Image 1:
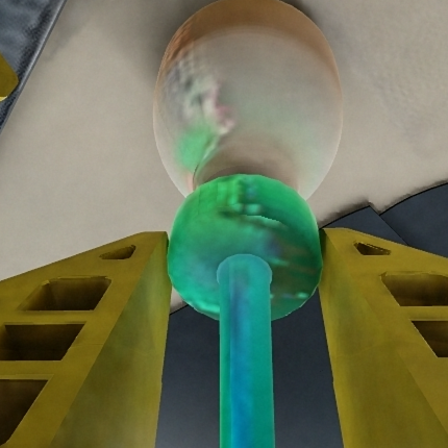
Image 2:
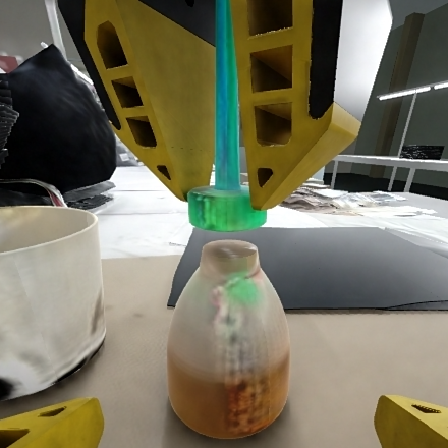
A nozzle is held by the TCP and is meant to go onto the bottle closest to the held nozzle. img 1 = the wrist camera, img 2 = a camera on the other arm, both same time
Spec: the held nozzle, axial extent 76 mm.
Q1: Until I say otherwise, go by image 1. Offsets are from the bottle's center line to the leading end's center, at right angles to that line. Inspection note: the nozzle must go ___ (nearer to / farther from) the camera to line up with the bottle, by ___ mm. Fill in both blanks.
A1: Farther from, 1.6 mm
